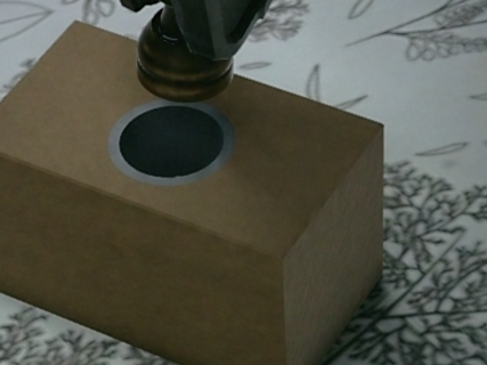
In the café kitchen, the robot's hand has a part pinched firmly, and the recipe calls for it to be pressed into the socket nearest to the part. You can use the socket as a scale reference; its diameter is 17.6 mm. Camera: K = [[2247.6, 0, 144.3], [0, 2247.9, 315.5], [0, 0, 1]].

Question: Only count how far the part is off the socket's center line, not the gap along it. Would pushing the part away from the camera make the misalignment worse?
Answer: Yes

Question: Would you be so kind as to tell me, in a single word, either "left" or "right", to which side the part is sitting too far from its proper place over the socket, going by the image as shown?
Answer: right

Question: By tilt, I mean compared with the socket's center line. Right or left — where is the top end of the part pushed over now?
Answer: It is pushed over to the right.
